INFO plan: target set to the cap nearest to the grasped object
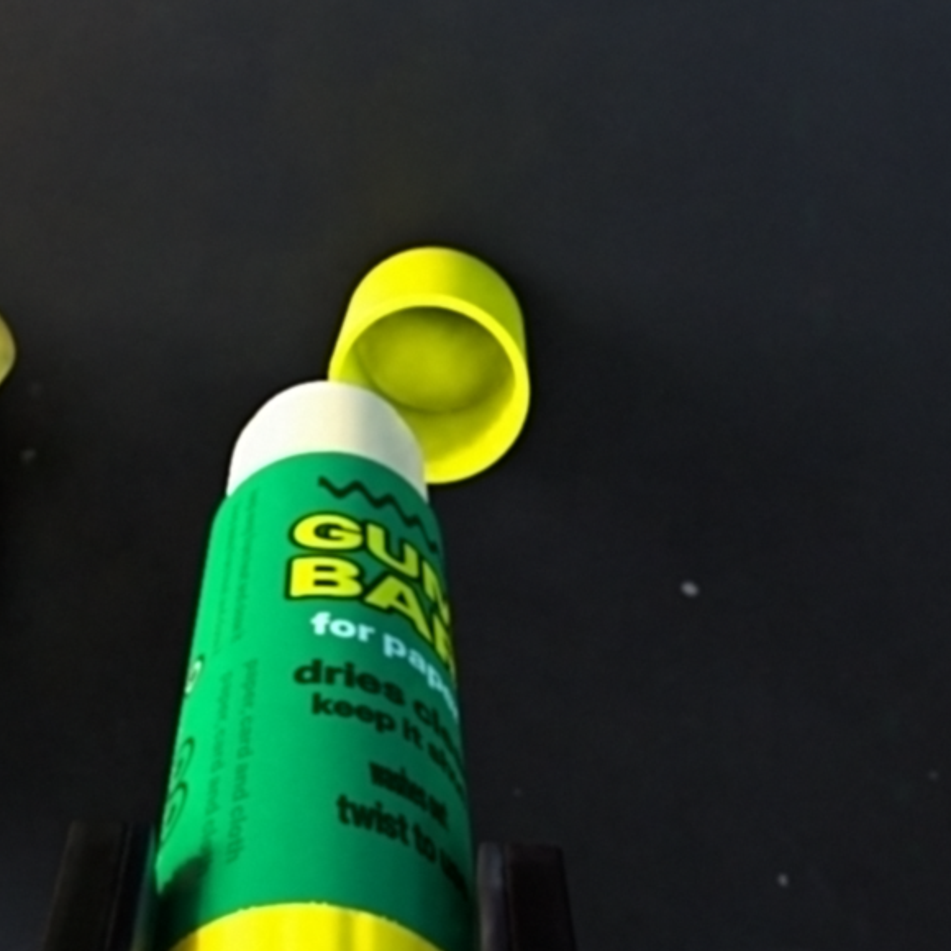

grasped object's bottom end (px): [329, 457]
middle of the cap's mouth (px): [427, 390]
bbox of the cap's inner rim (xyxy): [338, 304, 518, 474]
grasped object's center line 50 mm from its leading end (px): [321, 690]
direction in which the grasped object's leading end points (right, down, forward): [0.04, -0.32, 0.95]
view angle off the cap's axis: 21°
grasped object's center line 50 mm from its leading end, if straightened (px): [278, 643]
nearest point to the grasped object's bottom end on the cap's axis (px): [421, 437]
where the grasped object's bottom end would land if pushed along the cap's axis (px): [342, 408]
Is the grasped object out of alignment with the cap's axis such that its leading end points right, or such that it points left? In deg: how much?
left, 6°
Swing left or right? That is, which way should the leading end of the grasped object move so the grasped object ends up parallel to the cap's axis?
right
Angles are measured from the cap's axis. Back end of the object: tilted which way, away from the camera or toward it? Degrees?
Away from the camera, 5°
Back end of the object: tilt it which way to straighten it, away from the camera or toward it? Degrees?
Toward the camera, 5°
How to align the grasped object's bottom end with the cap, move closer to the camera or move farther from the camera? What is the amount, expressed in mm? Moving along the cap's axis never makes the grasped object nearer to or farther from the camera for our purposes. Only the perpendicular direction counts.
closer, 5.9 mm
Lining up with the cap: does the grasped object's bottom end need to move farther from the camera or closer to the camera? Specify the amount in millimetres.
closer, 5.9 mm
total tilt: 8°
